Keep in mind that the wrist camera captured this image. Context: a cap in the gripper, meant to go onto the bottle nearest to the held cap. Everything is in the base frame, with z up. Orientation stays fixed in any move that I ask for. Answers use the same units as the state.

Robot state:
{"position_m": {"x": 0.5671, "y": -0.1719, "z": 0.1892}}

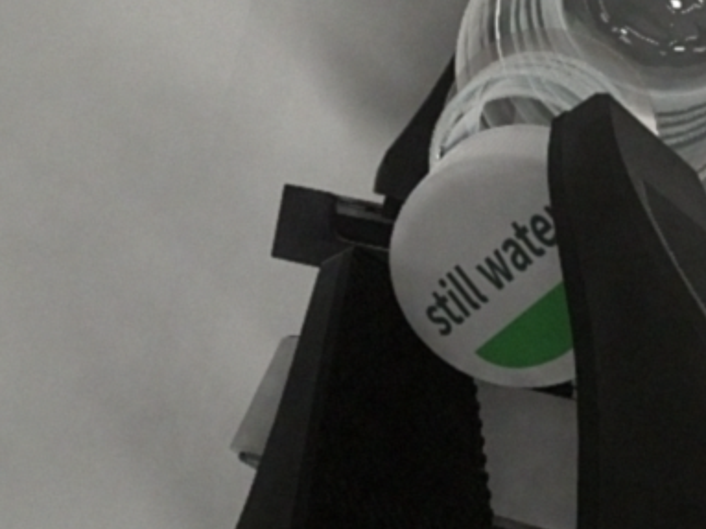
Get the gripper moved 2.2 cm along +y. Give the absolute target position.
{"x": 0.5671, "y": -0.1499, "z": 0.1892}
